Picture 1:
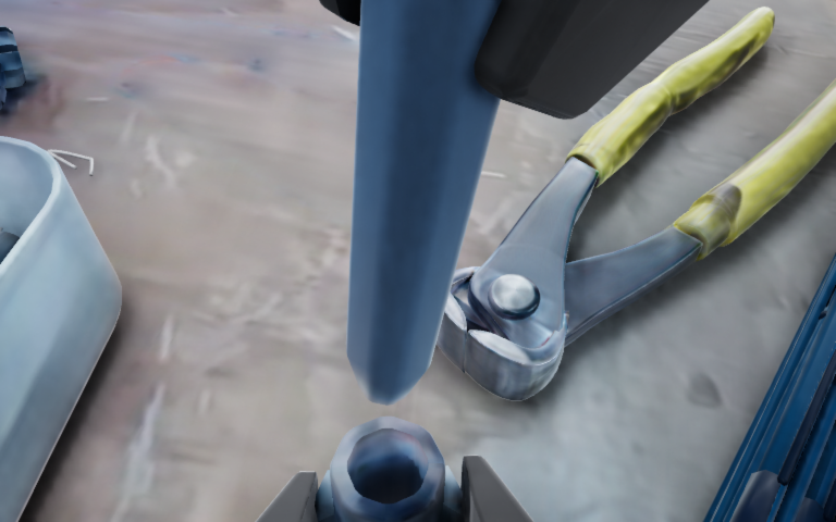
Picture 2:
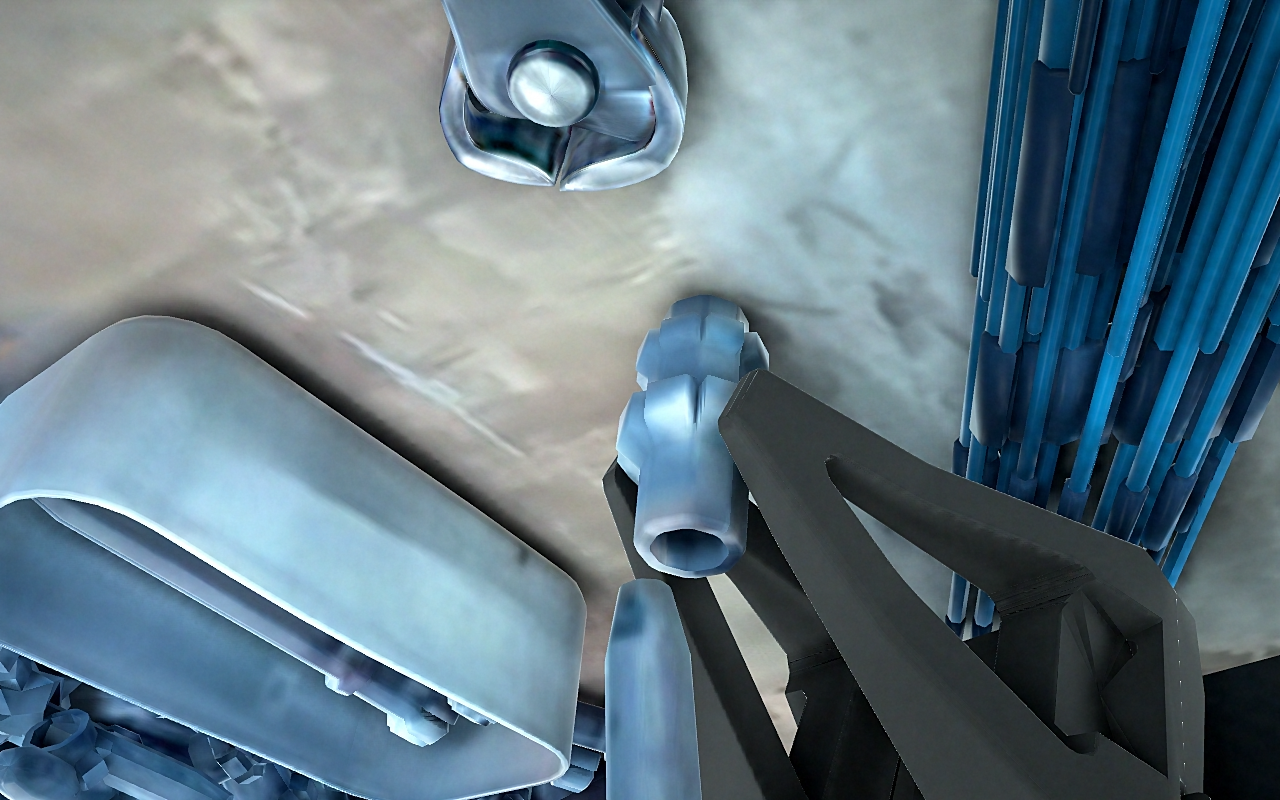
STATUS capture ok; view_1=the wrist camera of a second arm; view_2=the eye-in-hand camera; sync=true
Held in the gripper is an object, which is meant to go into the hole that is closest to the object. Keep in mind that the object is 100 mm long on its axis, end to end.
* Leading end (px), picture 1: [385, 380]
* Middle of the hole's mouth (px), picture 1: [387, 464]
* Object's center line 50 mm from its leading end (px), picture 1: [432, 67]
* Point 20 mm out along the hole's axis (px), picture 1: [386, 383]
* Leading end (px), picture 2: [644, 591]
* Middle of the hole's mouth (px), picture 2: [689, 550]
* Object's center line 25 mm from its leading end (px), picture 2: [653, 791]
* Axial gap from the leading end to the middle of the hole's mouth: 9 mm
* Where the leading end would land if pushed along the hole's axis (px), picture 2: [650, 529]
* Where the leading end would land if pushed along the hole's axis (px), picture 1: [385, 417]
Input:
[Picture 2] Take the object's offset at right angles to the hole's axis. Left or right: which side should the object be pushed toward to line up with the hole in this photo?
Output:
right
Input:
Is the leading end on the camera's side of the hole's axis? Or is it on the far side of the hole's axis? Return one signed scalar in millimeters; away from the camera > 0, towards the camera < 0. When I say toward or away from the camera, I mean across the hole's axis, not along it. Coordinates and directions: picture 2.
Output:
-4
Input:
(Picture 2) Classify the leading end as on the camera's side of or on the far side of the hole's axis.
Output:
Camera's side
